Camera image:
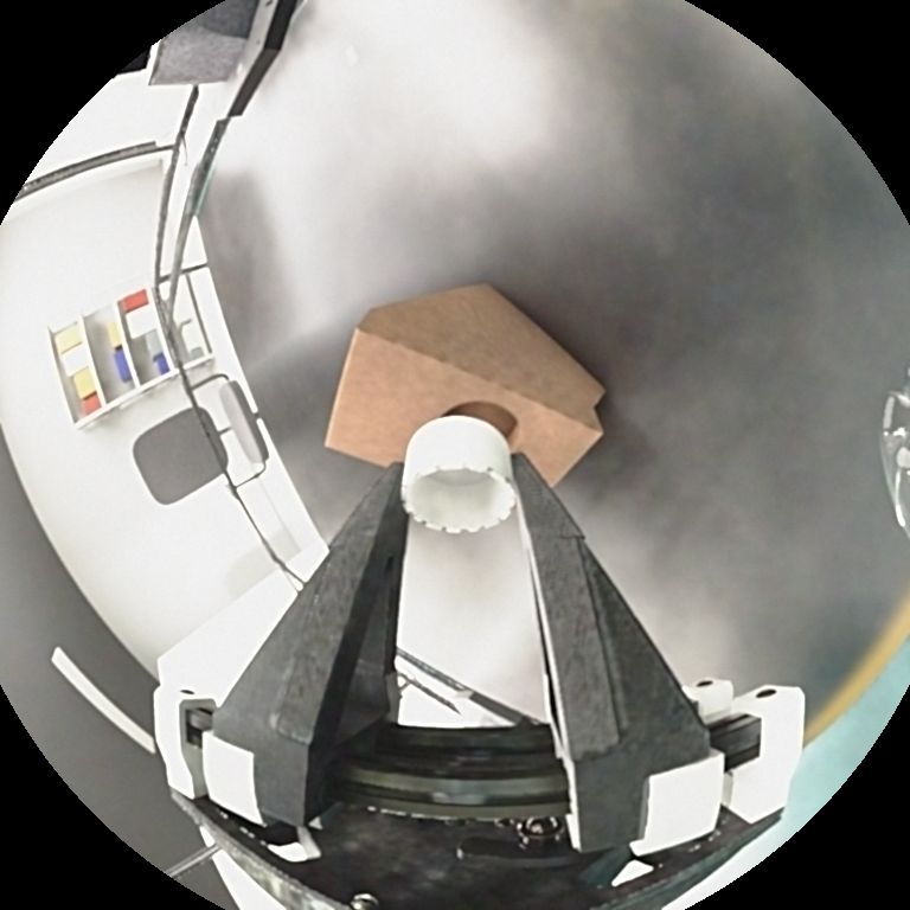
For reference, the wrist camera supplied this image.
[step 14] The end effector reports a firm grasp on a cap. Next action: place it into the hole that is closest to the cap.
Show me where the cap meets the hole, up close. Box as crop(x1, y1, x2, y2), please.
crop(310, 310, 550, 550)
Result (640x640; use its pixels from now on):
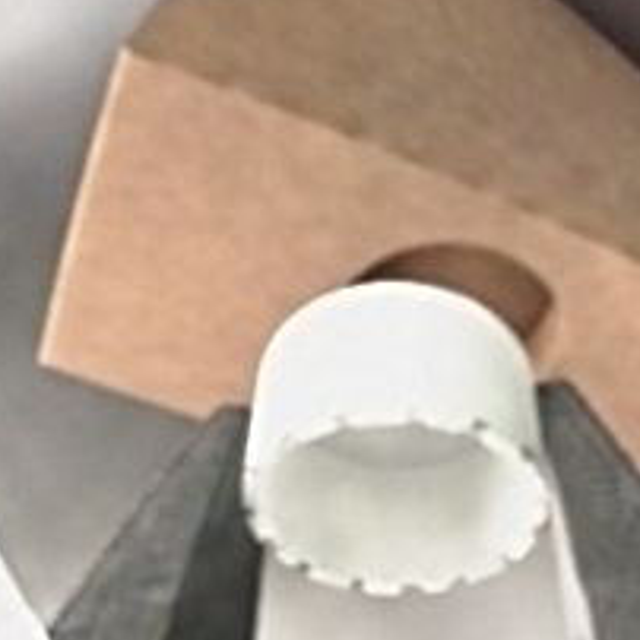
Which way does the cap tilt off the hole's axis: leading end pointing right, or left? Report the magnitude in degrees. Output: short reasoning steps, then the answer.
Leading end at (398, 380)
10 mm back along its center line: (396, 449)
If it were straight, that would be at (393, 446)
The difference has a component of 2.7 px right
At about 9.54 px/mm, that's 2.7 / 9.54 = 0.3 mm
Its rear end leans asin(0.3 / 10) = 2° that way, so its leading end points left
Answer: Left, 2 degrees
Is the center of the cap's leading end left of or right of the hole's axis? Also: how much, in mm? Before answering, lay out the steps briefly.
Leading end at (398, 380), hole at (448, 336)
Gap along the axis ≈ 19.4 mm
Pushed straight in, it lands at (404, 276)
Its miss has a component of 45.3 px left
Scale that way ≈ 7.64 px/mm
Offset = 45.3 / 7.64 = 5.9 mm
Answer: Left, 5.9 mm
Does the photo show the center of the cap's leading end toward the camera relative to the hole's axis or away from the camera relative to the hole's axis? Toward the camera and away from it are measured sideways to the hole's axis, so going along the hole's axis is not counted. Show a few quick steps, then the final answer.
Leading end at (398, 380), hole at (448, 336)
Gap along the axis ≈ 19.4 mm
Pushed straight in, it lands at (404, 276)
Its miss has a component of 59.0 px toward the camera
Scale that way ≈ 5.92 px/mm
Offset = 59.0 / 5.92 = 10.0 mm
Answer: Toward
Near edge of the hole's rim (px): (453, 241)
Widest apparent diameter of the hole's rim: 231 px
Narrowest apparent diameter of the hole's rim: 175 px
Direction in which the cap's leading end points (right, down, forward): [0.02, -0.73, 0.69]
